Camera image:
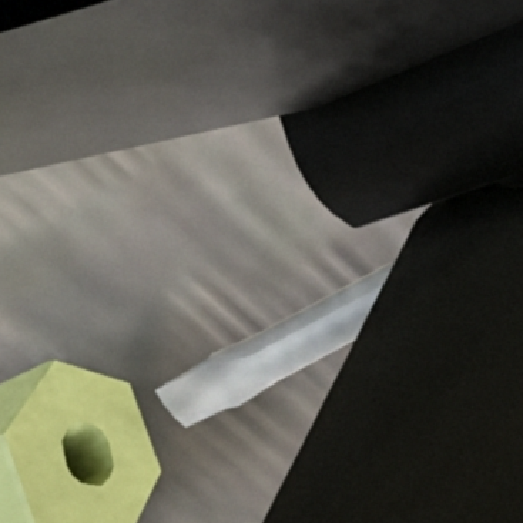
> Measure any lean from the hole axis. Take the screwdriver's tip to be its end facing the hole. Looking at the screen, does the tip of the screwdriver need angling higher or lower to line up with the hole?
Higher
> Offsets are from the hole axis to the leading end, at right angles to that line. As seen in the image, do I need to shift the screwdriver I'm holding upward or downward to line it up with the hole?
downward
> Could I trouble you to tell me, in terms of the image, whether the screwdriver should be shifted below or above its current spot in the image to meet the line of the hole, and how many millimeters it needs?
Below, 0.7 mm
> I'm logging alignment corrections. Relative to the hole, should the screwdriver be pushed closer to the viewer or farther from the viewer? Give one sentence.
It should be pushed closer to the viewer.
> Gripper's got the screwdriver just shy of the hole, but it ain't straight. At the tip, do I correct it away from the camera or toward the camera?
Away
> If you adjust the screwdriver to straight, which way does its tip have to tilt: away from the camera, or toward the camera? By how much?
Away from the camera, 7.0 degrees
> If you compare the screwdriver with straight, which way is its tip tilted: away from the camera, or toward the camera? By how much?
Toward the camera, 7.0 degrees
